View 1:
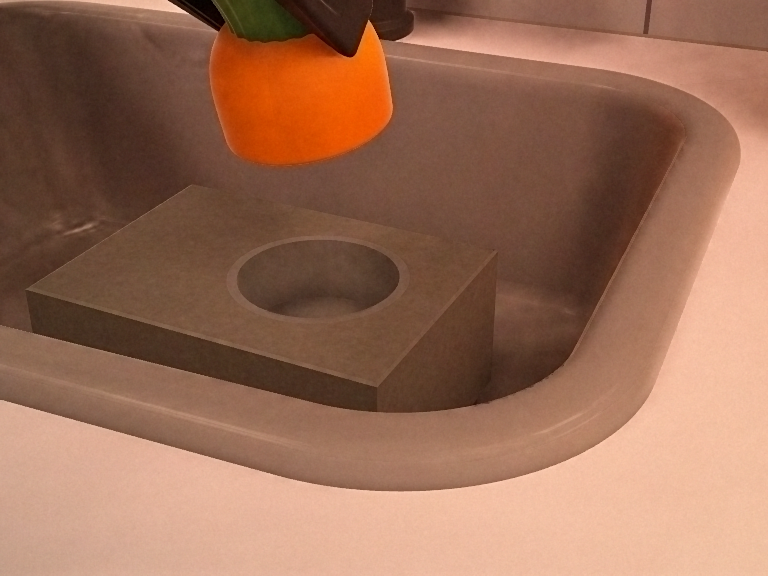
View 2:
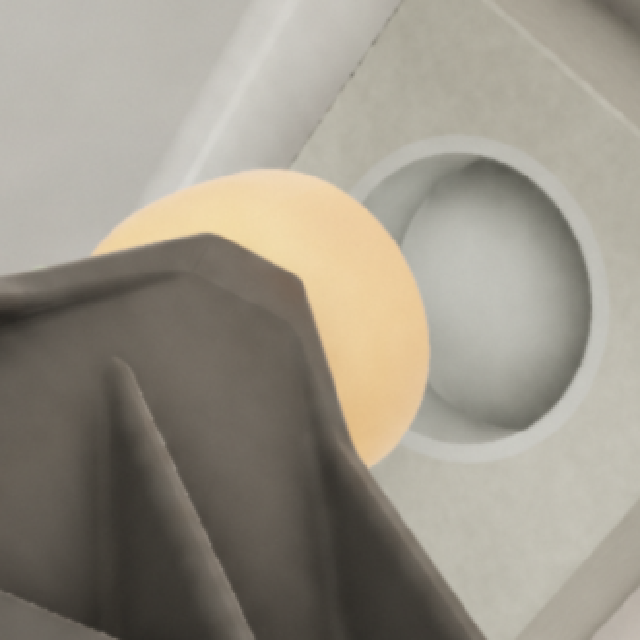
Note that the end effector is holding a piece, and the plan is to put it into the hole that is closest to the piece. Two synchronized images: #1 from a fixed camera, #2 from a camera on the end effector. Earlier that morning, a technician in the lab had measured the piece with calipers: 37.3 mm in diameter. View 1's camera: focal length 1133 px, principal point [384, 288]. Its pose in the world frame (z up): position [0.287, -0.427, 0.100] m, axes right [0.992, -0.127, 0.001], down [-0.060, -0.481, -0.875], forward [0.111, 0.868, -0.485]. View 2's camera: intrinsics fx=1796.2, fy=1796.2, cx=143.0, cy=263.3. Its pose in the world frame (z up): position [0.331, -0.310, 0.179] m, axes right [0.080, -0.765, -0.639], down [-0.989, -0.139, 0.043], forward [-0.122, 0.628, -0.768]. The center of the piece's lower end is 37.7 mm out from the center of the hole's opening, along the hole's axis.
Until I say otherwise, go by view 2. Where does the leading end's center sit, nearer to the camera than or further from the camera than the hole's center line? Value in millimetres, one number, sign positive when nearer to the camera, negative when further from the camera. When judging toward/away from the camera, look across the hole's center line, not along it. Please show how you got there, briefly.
View 2: leading end at [283, 326], hole at [454, 300]
View 1: leading end at [308, 122], hole at [317, 276]
Let g be the gap along the axis, d the offset away from view 2's camera, and s the offset downward in view 2
s ≈ 0.7 mm
In view 2 it looks 19.5 mm out along the axis: 0.5 g + 0.87 d = 19.5
In view 1 it looks 33.4 mm out along the axis: 0.88 g + 0.45 d - 0.15 s = 33.4
Solving: g = 37.7 mm, d = 0.8 mm
So: -0.8
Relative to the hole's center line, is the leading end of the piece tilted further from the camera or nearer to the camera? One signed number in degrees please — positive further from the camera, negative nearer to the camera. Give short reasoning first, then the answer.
Leading end at [283, 326]
10 mm back along its center line: [238, 350]
If it were straight, that would be at [230, 333]
The difference has a component of 4.4 px nearer to the camera
At about 7.3 px/mm, that's 4.4 / 7.3 = 0.6 mm
Its rear end leans asin(0.6 / 10) = 3° that way, so its leading end points further from the camera
So: +3
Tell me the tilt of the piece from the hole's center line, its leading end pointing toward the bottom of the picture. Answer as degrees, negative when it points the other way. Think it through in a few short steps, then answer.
Leading end at [283, 326]
10 mm back along its center line: [238, 350]
If it were straight, that would be at [230, 333]
The difference has a component of 18.1 px toward the bottom of the picture
At about 9.16 px/mm, that's 18.1 / 9.16 = 2.0 mm
Its rear end leans asin(2.0 / 10) = 12° that way, so its leading end points toward the top of the picture
So: -12
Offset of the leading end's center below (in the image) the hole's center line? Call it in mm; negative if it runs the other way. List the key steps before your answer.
Leading end at [283, 326], hole at [454, 300]
Gap along the axis ≈ 37.7 mm
Pushed straight in, it lands at [451, 306]
Its miss has a component of 5.6 px toward the bottom of the picture
Scale that way ≈ 7.71 px/mm
Offset = 5.6 / 7.71 = 0.7 mm
So: +0.7
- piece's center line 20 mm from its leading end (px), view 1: [289, 37]
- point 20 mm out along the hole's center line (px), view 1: [315, 197]
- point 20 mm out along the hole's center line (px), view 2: [371, 309]
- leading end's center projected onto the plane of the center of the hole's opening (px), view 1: [313, 275]
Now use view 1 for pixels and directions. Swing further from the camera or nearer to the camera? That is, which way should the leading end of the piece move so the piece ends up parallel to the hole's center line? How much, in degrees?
nearer, 7 deg
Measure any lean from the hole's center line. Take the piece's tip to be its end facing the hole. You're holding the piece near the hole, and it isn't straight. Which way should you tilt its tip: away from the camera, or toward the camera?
toward
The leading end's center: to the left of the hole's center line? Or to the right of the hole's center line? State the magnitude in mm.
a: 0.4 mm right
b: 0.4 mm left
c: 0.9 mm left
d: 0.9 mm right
c
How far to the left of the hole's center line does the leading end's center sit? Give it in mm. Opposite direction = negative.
+0.9
